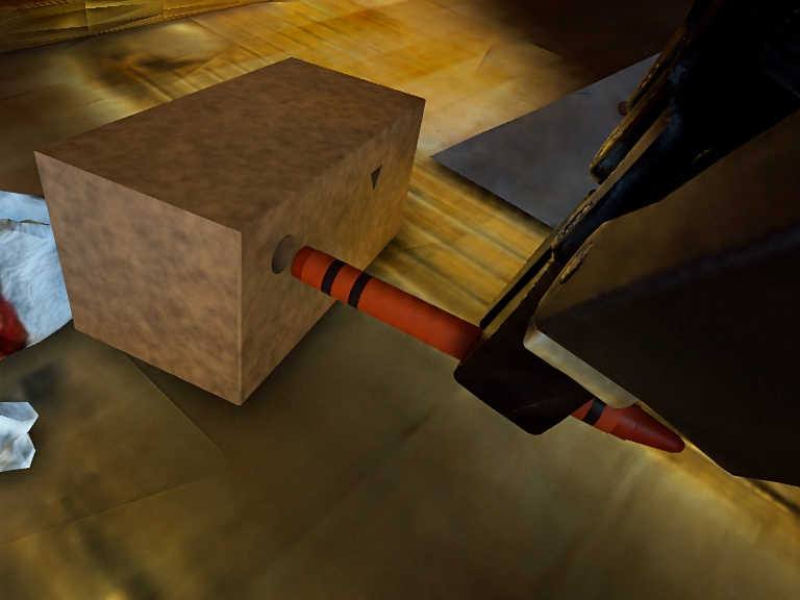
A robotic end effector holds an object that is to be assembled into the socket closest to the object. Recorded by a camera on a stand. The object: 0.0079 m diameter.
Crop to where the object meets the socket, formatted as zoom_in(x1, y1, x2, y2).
zoom_in(210, 210, 410, 410)
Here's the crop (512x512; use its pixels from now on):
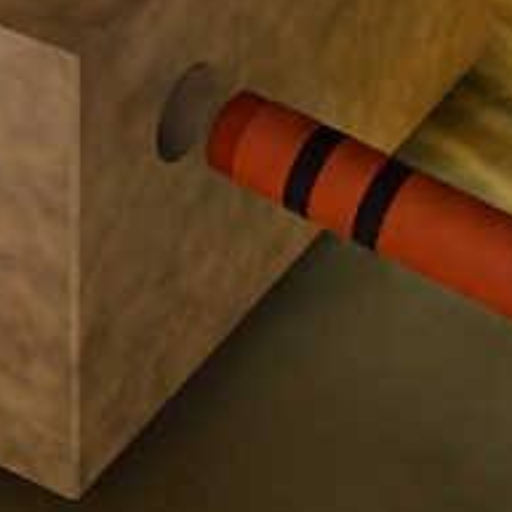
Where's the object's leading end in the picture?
x=227, y=128
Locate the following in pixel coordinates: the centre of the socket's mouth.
x=186, y=112
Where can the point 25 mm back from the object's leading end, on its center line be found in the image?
x=487, y=255
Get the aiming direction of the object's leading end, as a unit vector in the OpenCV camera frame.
[-0.89, -0.43, 0.18]
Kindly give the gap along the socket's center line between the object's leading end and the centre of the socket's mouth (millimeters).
4.1 mm
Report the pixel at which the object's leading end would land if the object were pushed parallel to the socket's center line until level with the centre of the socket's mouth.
x=185, y=111
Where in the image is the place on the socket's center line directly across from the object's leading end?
x=228, y=129
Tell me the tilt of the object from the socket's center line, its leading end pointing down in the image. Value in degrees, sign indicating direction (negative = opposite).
-4
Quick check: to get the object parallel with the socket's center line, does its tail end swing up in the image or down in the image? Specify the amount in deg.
Up, 4°
